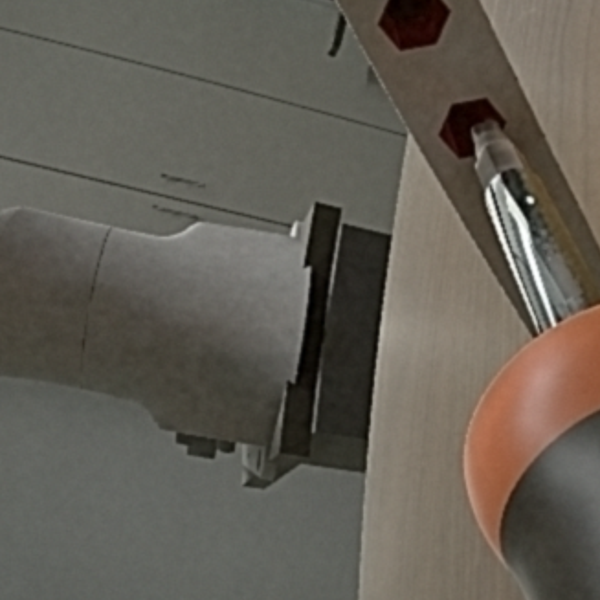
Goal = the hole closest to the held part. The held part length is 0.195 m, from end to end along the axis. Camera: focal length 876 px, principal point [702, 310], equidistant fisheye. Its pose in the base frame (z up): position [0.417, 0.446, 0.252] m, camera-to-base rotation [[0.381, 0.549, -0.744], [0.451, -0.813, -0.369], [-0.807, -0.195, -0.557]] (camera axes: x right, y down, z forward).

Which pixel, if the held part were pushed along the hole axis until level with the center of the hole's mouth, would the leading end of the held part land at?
[481, 122]

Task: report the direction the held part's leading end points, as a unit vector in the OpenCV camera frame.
[-0.39, -0.56, 0.74]

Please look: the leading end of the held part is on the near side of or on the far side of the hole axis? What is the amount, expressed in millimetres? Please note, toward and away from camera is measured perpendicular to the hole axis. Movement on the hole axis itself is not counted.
0 mm

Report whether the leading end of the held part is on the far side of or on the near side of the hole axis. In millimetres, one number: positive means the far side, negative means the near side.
0

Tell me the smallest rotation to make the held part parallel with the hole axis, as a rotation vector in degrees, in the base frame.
[0, -1, 0]

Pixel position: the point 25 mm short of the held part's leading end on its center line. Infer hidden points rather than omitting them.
[514, 195]

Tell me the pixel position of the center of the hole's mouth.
[472, 128]

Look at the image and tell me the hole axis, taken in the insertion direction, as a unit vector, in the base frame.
[-1.00, 0.00, 0.00]

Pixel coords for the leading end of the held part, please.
[483, 126]

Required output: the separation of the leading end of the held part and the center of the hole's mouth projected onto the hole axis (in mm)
2

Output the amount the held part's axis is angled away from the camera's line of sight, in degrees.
25

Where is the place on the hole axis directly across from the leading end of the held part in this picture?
[474, 132]

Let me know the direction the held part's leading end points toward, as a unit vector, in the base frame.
[-1.00, 0.01, 0.01]

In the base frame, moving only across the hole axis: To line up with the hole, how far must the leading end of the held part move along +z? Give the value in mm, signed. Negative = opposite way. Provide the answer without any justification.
1

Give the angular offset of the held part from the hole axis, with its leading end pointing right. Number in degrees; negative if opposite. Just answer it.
0

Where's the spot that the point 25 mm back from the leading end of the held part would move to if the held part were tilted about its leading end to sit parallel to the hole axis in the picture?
[513, 194]
